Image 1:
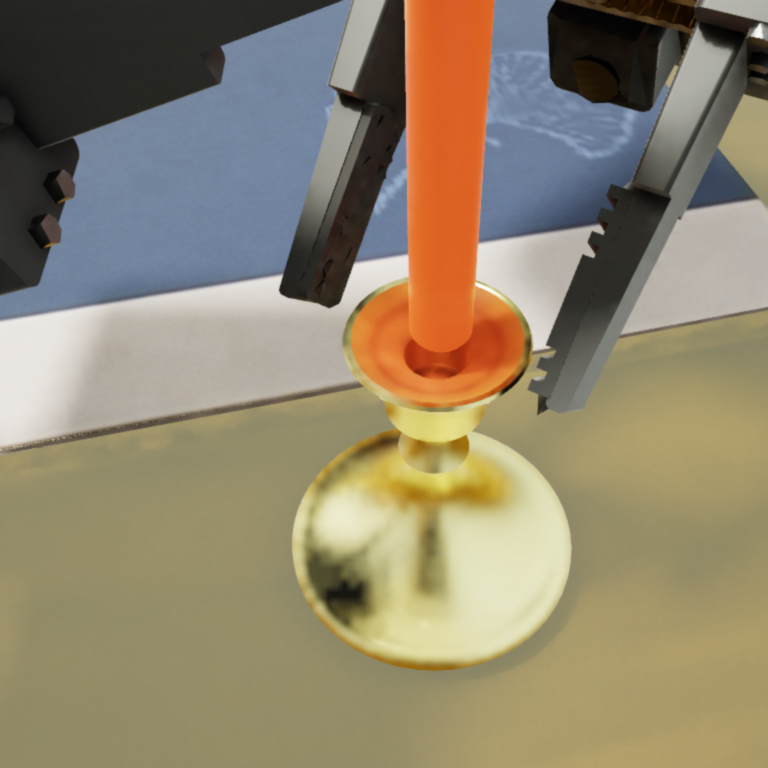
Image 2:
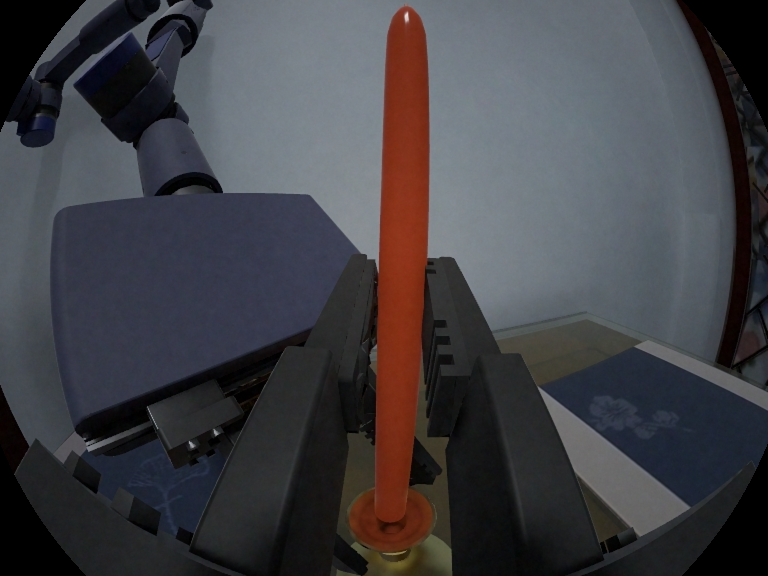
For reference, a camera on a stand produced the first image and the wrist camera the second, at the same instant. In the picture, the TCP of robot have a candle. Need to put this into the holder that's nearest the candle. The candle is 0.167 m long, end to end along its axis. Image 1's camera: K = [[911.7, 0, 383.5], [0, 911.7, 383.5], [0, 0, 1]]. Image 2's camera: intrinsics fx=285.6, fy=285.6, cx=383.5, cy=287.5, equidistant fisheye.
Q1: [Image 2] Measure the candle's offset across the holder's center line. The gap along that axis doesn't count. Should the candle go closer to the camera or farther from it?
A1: Closer
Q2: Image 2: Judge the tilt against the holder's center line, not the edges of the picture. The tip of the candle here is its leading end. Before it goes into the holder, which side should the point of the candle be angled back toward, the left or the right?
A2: It should be angled back toward the right.
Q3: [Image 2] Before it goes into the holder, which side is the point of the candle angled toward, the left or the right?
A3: It's angled toward the left.
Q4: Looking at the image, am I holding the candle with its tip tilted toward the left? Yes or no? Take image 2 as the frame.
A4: Yes
